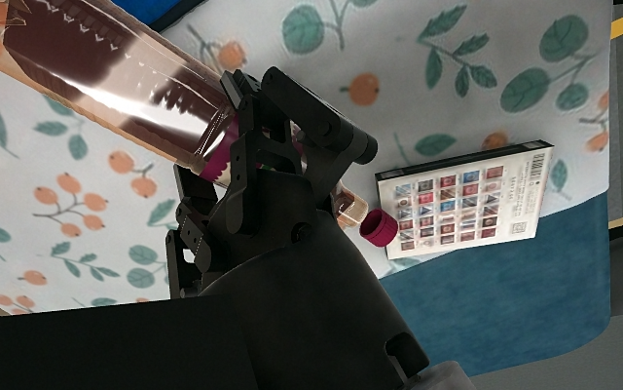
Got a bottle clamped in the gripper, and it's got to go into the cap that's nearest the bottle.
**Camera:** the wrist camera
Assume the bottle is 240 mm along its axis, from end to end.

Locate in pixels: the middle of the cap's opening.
[371, 222]
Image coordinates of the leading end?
[357, 213]
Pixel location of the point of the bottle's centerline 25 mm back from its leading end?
[335, 200]
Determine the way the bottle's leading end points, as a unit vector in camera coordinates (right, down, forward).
[0.79, 0.45, 0.41]
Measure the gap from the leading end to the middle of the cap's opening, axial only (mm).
20.4 mm
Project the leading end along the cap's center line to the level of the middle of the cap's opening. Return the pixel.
[374, 225]
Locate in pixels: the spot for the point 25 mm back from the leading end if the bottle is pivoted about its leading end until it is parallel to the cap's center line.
[334, 198]
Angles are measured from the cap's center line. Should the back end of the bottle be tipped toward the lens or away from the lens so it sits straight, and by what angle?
Away from the lens, 8°
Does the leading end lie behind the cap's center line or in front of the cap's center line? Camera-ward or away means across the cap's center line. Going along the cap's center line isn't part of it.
In front
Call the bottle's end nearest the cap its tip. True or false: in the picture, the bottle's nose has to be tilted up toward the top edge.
False
